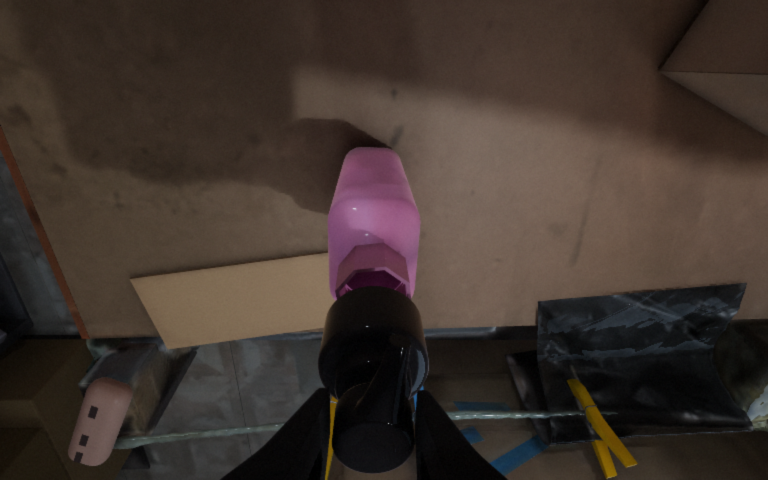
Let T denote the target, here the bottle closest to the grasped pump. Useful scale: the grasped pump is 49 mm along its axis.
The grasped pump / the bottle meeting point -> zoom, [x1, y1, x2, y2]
[210, 200, 490, 480]
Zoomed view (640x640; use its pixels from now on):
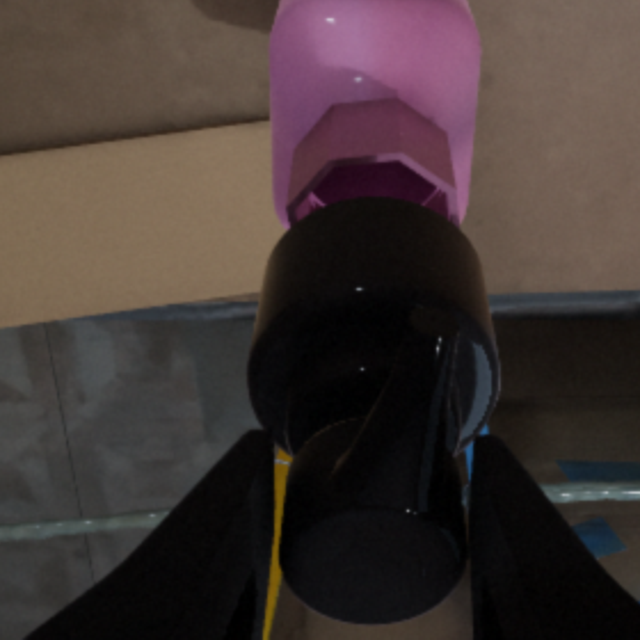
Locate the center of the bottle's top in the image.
[374, 228]
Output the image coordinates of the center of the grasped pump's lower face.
[374, 291]
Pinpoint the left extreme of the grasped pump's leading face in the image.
[262, 292]
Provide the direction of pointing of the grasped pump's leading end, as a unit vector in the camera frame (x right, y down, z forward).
[-0.02, -0.42, 0.91]
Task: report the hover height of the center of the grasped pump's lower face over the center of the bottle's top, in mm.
8.0 mm
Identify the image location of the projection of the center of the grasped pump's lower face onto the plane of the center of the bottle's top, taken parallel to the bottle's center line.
[373, 260]
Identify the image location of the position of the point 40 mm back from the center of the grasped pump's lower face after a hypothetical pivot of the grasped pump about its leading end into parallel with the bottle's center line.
[376, 505]
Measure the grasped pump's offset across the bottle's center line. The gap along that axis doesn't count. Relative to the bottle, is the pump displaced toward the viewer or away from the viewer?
Away from the viewer
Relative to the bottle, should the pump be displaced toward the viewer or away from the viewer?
Toward the viewer
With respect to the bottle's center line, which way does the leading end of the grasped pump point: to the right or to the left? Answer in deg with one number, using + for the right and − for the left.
+1
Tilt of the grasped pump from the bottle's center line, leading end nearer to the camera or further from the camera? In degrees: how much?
further, 1°
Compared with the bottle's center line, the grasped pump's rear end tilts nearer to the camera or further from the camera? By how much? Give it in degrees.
nearer, 1°
